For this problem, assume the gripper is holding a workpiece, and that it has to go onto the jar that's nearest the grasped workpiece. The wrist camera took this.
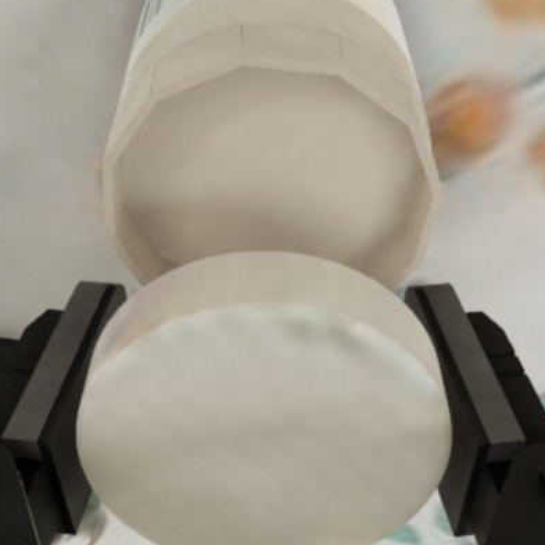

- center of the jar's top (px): [271, 216]
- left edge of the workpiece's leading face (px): [90, 398]
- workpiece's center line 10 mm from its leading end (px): [264, 444]
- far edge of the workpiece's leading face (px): [265, 513]
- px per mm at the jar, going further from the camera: 5.7
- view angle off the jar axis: 36°
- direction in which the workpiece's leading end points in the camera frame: [-0.01, -0.61, 0.79]
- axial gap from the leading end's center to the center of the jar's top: 1.08 cm
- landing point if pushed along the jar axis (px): [265, 349]
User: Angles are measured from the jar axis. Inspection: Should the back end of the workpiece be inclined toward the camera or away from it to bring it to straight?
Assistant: The back end should be inclined 7° away from the camera.
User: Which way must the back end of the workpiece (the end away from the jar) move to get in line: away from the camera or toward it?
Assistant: Away from the camera
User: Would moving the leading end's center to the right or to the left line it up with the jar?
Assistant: right
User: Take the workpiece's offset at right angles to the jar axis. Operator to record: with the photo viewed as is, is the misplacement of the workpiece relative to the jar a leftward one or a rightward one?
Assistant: Leftward
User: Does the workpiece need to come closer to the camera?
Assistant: Yes.
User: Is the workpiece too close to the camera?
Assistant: No.
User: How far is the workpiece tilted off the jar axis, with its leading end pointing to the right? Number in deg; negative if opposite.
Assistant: 0
